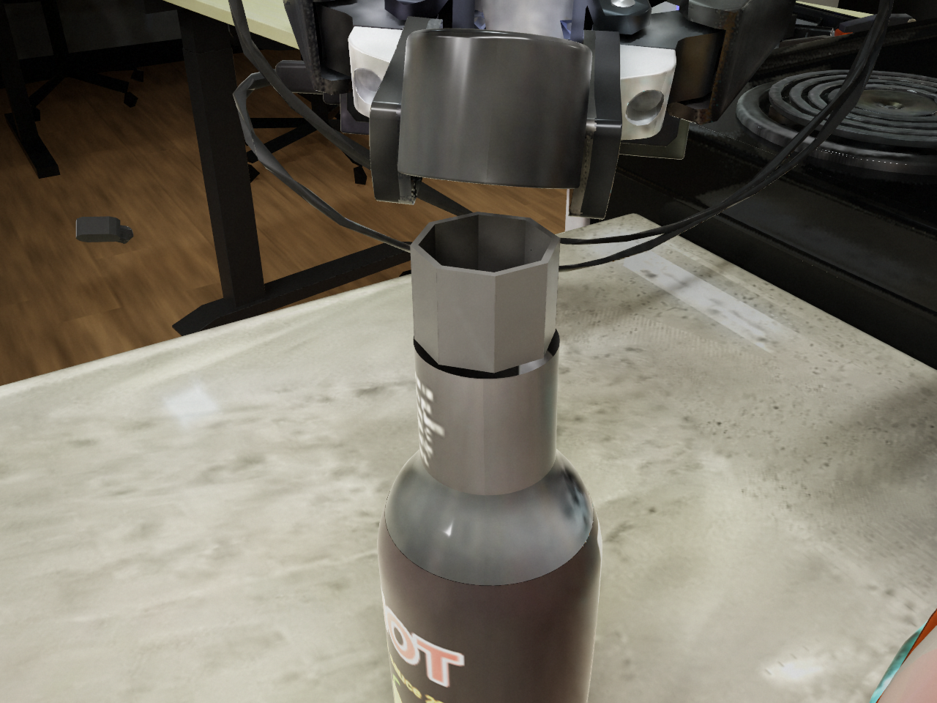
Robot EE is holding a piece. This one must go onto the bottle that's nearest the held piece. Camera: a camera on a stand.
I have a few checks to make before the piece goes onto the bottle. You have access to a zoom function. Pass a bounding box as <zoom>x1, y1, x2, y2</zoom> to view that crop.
<zoom>260, 0, 610, 350</zoom>
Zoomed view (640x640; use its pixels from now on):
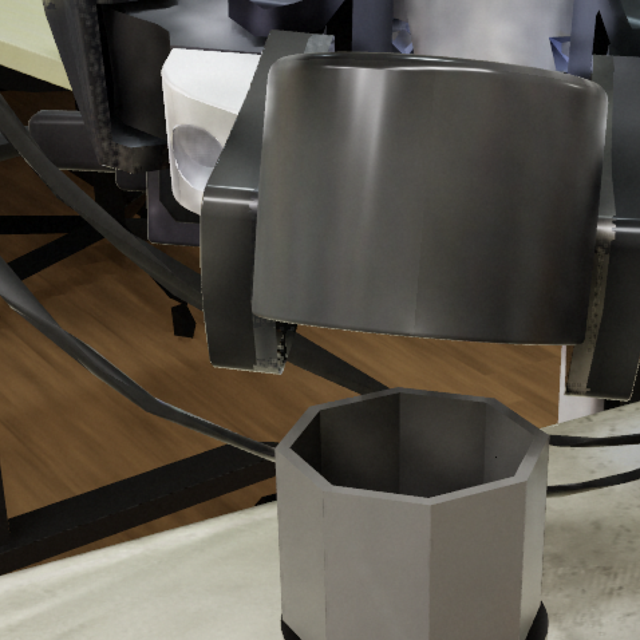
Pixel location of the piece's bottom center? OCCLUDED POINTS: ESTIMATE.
(417, 329)
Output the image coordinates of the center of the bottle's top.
(412, 441)
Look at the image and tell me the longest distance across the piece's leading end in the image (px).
334 px
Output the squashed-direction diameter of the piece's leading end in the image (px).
20 px
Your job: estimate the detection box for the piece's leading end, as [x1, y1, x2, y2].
[251, 312, 584, 349]
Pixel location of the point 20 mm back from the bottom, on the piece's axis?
(436, 121)
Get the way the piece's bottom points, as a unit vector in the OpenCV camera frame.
[-0.09, 0.97, 0.24]
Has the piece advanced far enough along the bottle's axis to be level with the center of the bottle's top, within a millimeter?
no
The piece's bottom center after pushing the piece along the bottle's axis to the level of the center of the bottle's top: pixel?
(416, 441)
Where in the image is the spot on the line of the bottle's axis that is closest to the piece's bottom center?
(413, 330)
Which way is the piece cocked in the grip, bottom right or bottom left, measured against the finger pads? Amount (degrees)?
left, 1°
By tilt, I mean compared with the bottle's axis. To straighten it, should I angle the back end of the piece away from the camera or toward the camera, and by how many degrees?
Toward the camera, 18 degrees
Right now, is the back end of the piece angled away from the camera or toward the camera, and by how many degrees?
Away from the camera, 18 degrees
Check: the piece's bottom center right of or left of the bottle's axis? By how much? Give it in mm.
0 mm
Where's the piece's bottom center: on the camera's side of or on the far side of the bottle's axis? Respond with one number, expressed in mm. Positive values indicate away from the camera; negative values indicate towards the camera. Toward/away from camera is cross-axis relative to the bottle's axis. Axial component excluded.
0
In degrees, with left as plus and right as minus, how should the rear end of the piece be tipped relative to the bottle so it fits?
+5°
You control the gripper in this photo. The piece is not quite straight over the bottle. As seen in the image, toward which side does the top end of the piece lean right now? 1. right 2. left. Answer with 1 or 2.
1
